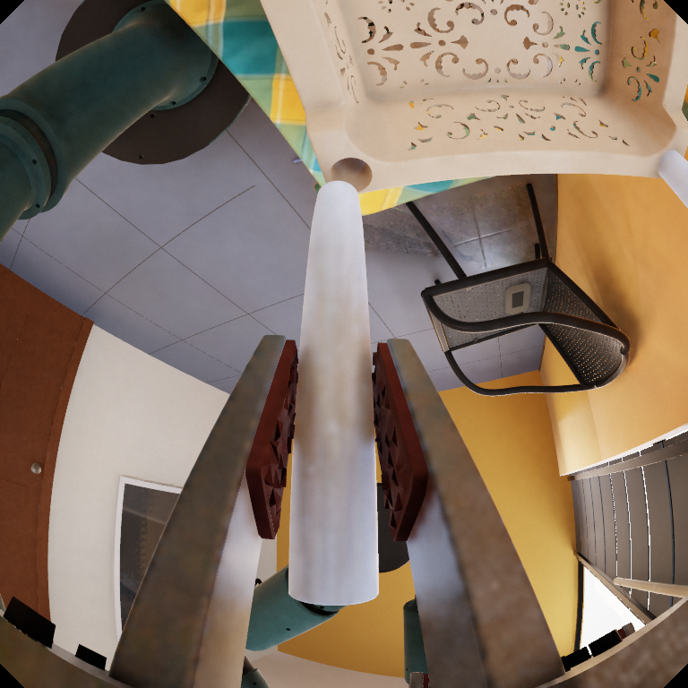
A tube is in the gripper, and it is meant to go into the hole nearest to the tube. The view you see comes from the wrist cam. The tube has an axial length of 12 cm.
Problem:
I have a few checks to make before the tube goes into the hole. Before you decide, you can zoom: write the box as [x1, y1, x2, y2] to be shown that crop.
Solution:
[240, 90, 450, 300]
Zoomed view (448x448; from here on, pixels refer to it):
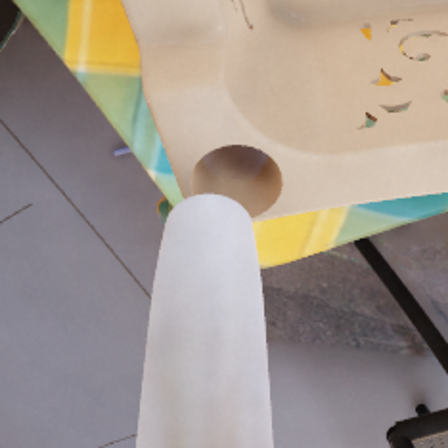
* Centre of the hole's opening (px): [236, 183]
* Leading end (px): [208, 228]
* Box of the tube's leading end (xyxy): [165, 192, 253, 262]
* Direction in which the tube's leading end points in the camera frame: [0.00, -0.87, 0.50]
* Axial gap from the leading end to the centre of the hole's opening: 8.0 mm
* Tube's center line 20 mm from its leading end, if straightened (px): [207, 302]
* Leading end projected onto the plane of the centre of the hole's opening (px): [209, 204]

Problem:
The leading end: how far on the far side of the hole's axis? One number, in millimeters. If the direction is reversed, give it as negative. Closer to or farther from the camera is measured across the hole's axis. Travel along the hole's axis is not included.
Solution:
4.6

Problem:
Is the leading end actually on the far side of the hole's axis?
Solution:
Yes

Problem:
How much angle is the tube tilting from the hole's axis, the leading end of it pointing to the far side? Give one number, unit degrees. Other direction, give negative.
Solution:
1
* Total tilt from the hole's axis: 1°
